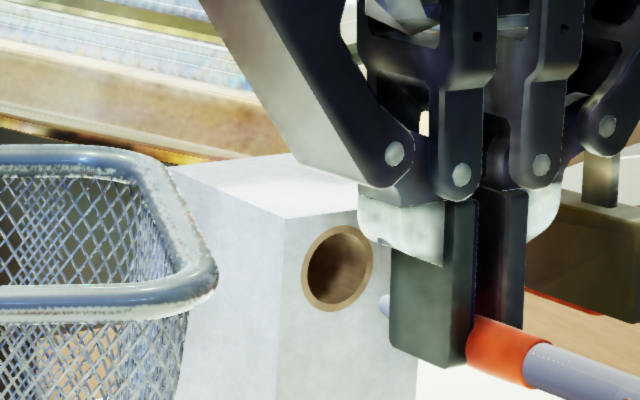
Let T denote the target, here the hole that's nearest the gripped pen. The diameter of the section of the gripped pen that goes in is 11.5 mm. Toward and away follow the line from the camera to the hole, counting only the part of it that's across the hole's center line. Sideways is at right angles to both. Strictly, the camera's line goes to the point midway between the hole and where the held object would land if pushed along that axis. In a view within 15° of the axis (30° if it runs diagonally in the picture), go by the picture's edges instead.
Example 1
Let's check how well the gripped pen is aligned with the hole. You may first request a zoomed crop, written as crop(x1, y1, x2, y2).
crop(270, 160, 510, 400)
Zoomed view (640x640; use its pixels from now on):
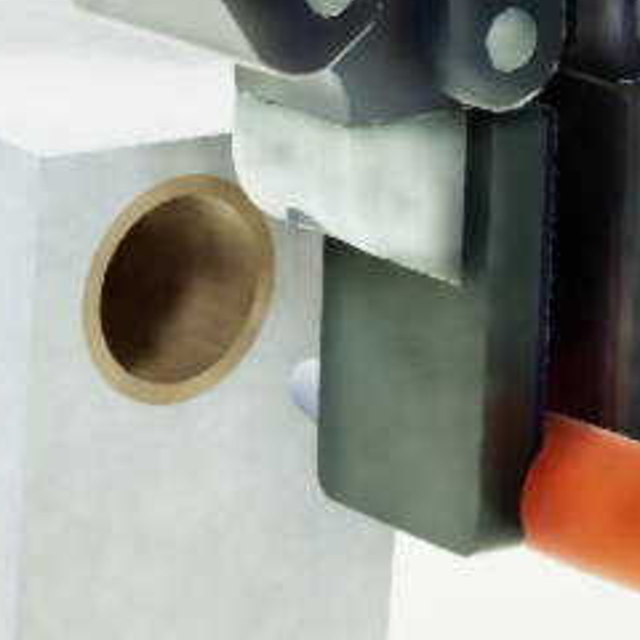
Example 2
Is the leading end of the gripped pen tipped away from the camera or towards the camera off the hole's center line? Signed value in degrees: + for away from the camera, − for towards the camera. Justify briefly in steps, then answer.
Leading end at (305, 382)
30 mm back along its center line: (525, 468)
If it were straight, that would be at (524, 482)
The difference has a component of 4.7 px towards the camera
At about 8.77 px/mm, that's 4.7 / 8.77 = 0.5 mm
Its back end leans asin(0.5 / 30) = 1° that way, so its leading end points away from the camera
Answer: 1
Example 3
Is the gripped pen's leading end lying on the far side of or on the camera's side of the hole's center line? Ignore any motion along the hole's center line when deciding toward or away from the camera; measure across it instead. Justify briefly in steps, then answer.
Leading end at (305, 382), hole at (179, 289)
Gap along the axis ≈ 5.0 mm
Pushed straight in, it lands at (270, 366)
Its miss has a component of 114.6 px away from the camera
Scale that way ≈ 8.78 px/mm
Offset = 114.6 / 8.78 = 13.1 mm
Answer: far side
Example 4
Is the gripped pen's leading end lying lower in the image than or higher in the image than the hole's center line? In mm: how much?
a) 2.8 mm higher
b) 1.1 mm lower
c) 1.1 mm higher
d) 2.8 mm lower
d
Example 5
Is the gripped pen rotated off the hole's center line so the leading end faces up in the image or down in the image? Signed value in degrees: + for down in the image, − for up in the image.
2
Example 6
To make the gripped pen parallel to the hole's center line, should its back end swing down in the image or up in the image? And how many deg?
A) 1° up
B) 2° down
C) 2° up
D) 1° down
B
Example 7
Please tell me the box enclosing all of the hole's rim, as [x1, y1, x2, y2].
[99, 194, 258, 384]
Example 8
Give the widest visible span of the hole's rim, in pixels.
197
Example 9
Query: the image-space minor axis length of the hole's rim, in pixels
150
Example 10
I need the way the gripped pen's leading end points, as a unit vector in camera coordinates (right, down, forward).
[-0.58, -0.20, 0.79]
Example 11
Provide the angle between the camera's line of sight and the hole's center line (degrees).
40
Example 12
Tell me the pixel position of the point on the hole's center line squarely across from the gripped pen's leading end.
(214, 305)
